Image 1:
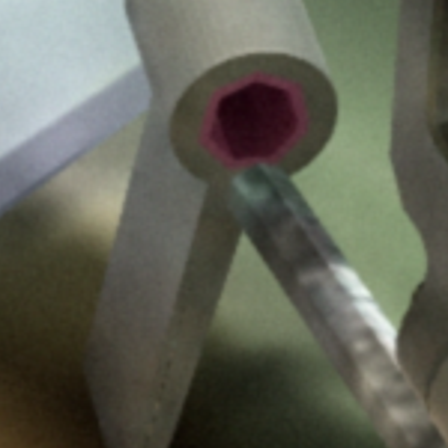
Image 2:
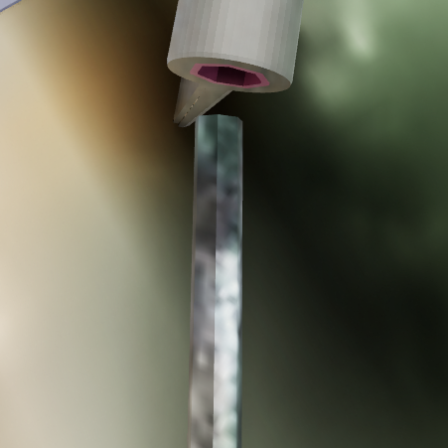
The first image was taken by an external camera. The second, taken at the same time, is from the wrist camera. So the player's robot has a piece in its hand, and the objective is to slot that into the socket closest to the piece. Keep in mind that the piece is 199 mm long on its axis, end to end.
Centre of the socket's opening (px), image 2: (228, 76)
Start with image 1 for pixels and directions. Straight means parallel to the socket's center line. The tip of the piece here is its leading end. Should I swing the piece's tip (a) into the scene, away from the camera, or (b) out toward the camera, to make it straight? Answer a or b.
a
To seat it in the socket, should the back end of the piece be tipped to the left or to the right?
left
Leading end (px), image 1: (257, 189)
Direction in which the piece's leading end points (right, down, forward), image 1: [-0.32, -0.62, 0.72]
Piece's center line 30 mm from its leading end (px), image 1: (374, 385)
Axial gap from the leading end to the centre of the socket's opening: 5.0 mm
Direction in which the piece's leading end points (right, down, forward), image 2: [0.01, -0.96, 0.27]
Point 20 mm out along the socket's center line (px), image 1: (300, 250)
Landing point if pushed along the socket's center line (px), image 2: (224, 83)
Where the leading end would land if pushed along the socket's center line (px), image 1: (245, 157)
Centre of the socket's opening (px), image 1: (253, 121)
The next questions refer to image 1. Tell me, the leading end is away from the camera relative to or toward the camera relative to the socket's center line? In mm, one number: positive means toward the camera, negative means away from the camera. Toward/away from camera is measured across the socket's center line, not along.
-3.9
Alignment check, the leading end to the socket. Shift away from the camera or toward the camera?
Toward
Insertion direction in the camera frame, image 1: [-0.17, -0.64, 0.75]
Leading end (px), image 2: (218, 118)
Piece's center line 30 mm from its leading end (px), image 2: (214, 359)
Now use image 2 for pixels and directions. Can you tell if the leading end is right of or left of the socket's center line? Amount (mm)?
Left, 0.4 mm
